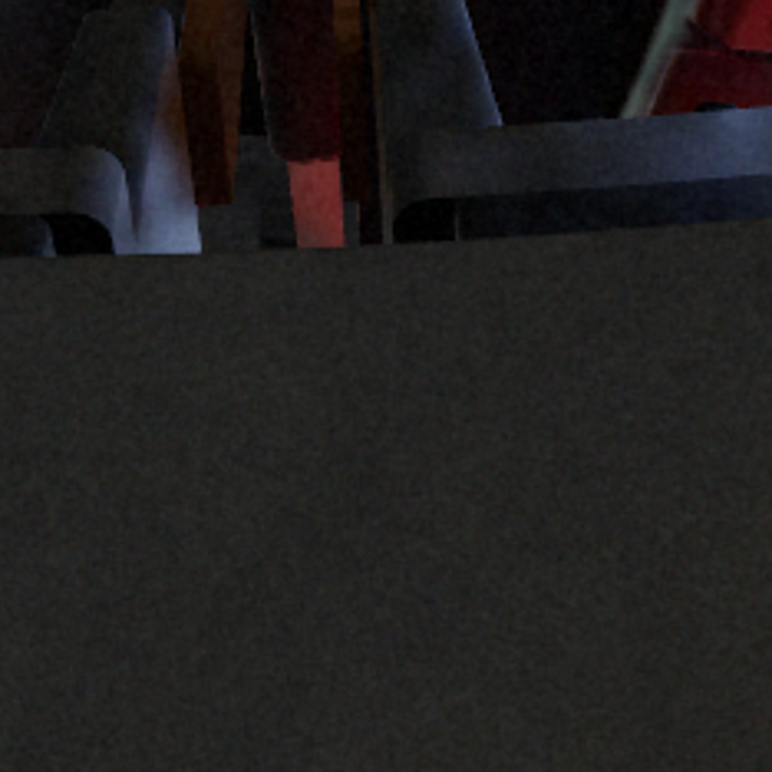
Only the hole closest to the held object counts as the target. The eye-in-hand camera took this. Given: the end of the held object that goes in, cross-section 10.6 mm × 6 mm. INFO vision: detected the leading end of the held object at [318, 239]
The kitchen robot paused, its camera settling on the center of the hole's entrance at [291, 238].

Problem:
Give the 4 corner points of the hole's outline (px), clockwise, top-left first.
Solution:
[258, 195], [321, 199], [324, 282], [259, 278]
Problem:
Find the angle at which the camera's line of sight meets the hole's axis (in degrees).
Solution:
33
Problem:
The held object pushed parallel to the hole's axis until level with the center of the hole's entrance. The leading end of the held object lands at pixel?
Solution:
[315, 248]
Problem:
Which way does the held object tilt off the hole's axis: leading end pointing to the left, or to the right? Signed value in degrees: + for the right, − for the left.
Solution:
+12
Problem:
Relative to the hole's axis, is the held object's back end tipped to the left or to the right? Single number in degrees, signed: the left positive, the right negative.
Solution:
+12
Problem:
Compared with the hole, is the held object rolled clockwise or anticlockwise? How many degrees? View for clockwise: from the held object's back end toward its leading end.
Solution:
5 deg anticlockwise
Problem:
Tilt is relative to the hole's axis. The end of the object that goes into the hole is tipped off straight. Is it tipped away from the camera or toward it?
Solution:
away
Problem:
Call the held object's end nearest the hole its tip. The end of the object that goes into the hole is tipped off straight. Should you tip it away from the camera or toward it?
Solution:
toward
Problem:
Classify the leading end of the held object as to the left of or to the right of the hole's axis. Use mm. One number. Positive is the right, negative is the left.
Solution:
+4
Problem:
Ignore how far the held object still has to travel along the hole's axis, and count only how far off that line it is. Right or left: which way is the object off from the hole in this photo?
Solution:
It's off to the right.
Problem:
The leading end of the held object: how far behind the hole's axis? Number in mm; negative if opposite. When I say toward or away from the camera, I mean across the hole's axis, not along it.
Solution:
-1
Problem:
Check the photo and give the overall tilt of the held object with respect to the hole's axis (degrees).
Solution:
12
